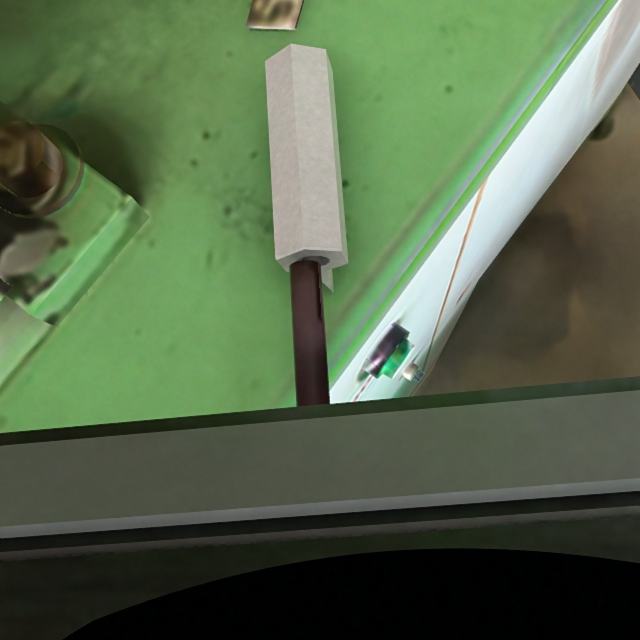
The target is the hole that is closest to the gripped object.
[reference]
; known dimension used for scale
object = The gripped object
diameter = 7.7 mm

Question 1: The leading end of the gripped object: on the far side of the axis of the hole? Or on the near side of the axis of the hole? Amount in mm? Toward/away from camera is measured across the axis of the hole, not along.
near side, 3.6 mm
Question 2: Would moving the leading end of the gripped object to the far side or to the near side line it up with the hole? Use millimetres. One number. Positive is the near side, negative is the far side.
-3.6
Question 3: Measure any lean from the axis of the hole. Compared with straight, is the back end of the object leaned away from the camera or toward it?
Toward the camera
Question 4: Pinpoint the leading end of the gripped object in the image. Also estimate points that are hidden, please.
(304, 266)
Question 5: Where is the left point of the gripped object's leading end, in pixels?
(288, 267)
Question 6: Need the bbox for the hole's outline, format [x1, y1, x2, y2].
[295, 255, 329, 267]
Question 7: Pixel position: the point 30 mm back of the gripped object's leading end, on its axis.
(312, 389)
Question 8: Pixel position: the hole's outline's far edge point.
(312, 267)
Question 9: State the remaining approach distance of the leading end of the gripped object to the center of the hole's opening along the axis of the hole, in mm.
2.3 mm
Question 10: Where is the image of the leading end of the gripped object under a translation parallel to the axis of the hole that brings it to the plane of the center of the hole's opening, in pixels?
(304, 257)
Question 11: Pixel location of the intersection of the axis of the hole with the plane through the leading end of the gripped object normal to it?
(313, 270)
